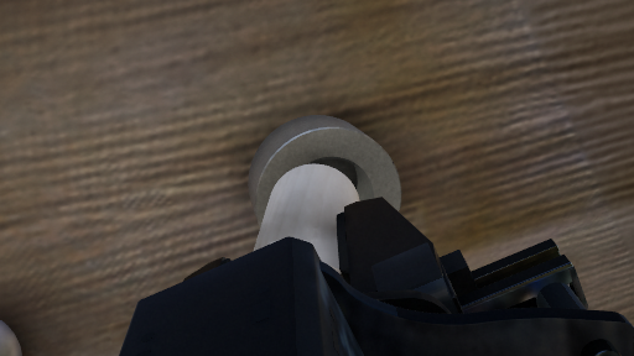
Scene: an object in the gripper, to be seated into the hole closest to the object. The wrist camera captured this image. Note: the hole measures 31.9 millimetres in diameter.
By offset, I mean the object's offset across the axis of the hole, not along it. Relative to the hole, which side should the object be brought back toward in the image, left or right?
Right
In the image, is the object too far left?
Yes
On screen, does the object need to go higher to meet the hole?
No
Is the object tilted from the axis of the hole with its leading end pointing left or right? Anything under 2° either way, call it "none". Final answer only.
Right
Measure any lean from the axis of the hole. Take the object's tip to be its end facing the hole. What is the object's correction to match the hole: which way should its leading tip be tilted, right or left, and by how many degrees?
Left, 11 degrees
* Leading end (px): (314, 208)
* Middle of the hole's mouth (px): (330, 201)
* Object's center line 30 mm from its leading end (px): (312, 237)
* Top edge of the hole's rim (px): (330, 156)
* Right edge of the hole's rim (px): (374, 199)
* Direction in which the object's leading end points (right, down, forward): [0.01, -0.23, 0.97]
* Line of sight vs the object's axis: 16°
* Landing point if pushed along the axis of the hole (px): (305, 195)
